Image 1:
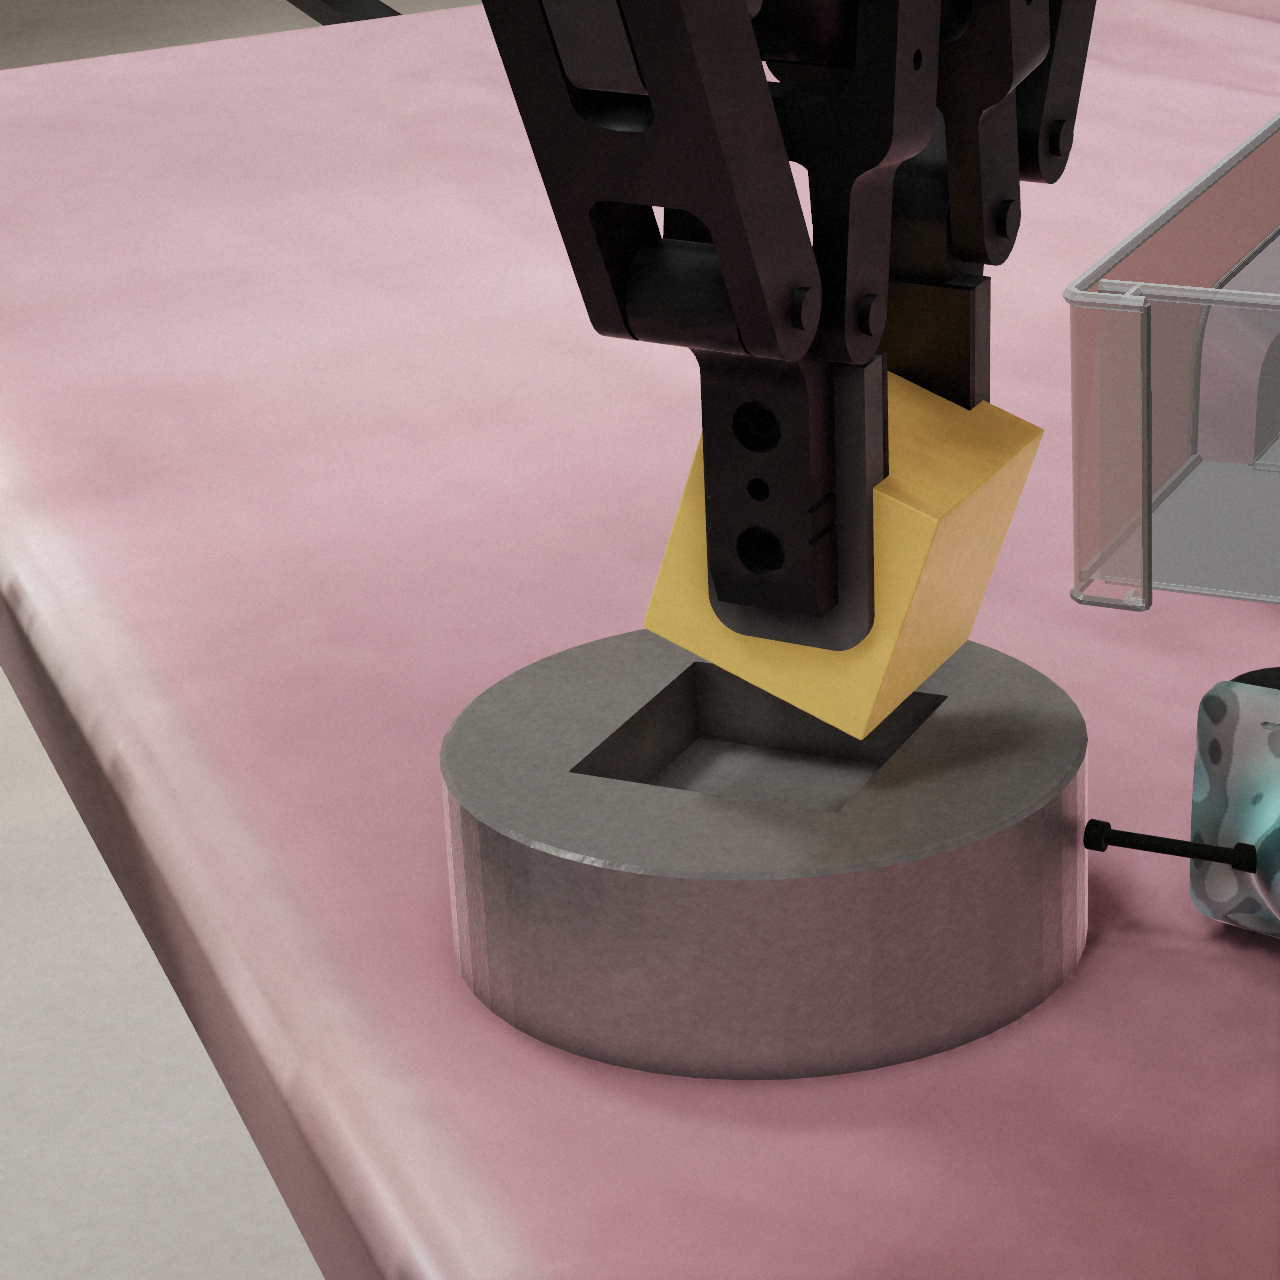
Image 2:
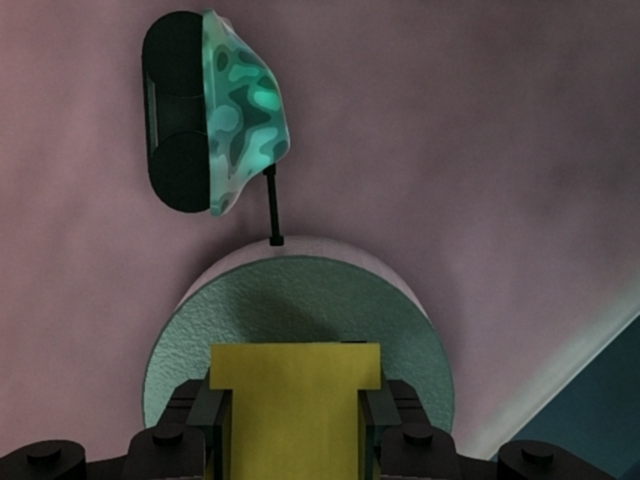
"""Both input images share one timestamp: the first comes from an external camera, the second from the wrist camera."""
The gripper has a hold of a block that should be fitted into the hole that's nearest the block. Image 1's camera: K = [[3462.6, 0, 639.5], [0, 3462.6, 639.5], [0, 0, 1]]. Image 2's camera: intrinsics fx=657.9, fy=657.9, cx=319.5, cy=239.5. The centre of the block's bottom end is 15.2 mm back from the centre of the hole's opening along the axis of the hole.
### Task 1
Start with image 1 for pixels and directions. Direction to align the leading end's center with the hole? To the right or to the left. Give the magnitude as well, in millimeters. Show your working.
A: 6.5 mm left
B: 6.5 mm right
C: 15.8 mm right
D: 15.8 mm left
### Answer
Leading end at (808, 633), hole at (762, 733)
Gap along the axis ≈ 15.2 mm
Pushed straight in, it lands at (811, 740)
Its miss has a component of 49.2 px to the right
Scale that way ≈ 7.56 px/mm
Offset = 49.2 / 7.56 = 6.5 mm
Final answer: A
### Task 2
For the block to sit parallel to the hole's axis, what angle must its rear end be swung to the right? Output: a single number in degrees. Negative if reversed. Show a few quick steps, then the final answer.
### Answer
Leading end at (808, 633)
10 mm back along its center line: (829, 570)
If it were straight, that would be at (805, 562)
The difference has a component of 23.2 px to the right
At about 7.76 px/mm, that's 23.2 / 7.76 = 3.0 mm
Its rear end leans asin(3.0 / 10) = 17° that way, so its leading end points to the left
Final answer: -17
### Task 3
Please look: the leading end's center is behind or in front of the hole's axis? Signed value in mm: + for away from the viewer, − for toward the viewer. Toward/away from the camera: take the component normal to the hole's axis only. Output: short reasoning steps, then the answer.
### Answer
Image 1: leading end at (808, 633), hole at (762, 733)
Image 2: leading end at (296, 409), hole at (298, 408)
Let g be the gap along the axis, d the offset away from image 1's camera, and s the offset to the right in image 1
s ≈ 6.5 mm
In image 1 it looks 12.7 mm out along the axis: 0.92 g + 0.4 d = 12.7
In image 2 it looks -0.6 mm across the axis (right is positive): -0.88 d - 0.48 s = -0.6
Solving: g = 15.0 mm, d = -2.9 mm
Final answer: -2.9
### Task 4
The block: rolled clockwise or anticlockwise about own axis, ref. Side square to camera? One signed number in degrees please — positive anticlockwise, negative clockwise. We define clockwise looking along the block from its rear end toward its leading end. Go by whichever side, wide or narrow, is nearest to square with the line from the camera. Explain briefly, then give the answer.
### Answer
Across its leading end, its midline runs from (701, 579) to (916, 689)
Square to the camera, that would run from (690, 594) to (926, 673)
So it's rolled about 17° clockwise
Final answer: -17
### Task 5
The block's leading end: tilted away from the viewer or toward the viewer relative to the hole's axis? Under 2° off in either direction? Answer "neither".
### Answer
Away
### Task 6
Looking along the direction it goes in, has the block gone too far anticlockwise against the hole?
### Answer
No
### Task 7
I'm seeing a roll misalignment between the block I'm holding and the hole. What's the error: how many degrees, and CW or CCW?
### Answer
2° CW
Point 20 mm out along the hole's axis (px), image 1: (756, 593)
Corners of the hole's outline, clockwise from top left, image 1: (567, 772), (695, 661), (949, 696), (836, 813)
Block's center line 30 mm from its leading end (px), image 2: (295, 424)
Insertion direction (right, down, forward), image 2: [-0.01, -0.19, 0.98]
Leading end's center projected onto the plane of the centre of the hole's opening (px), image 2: (297, 384)
